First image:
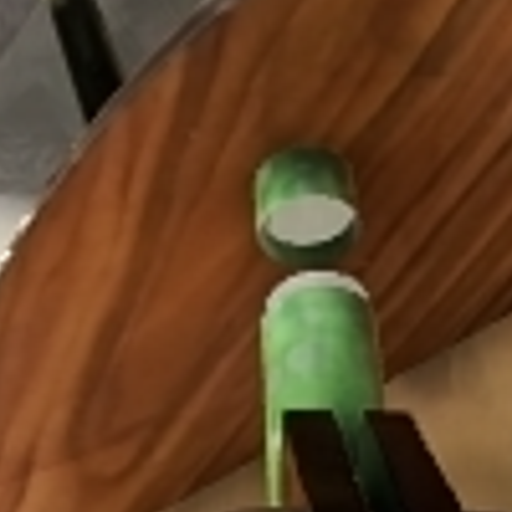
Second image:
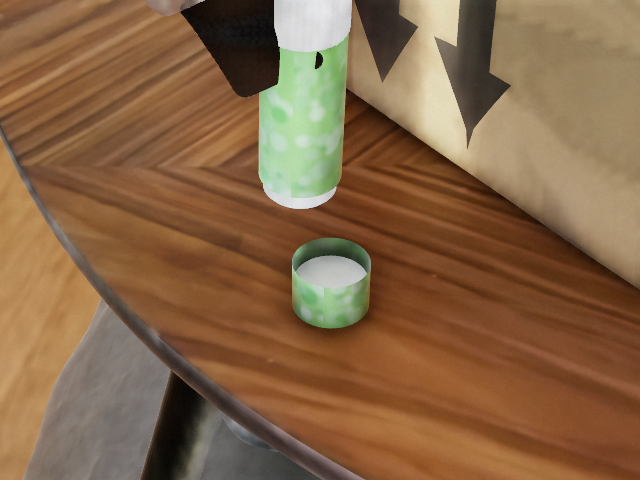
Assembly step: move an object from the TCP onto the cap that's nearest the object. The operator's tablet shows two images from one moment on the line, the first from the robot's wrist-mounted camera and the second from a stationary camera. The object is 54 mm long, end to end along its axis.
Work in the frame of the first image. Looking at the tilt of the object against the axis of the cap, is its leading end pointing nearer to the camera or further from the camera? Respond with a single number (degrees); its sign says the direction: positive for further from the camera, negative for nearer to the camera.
-1
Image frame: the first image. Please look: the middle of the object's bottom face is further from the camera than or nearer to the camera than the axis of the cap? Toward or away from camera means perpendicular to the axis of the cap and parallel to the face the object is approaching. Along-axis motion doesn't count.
Nearer
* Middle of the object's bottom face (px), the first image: (316, 299)
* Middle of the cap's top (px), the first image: (307, 213)
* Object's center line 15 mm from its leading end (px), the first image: (324, 375)
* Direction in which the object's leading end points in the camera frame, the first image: [0.00, -0.85, 0.53]
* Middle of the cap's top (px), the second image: (331, 277)
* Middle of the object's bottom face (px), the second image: (299, 188)
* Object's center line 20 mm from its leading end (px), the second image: (300, 115)
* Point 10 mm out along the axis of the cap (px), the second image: (332, 244)
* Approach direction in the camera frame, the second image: [-0.01, 0.77, 0.64]
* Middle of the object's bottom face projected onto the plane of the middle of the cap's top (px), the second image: (299, 278)
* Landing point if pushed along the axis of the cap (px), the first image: (303, 184)
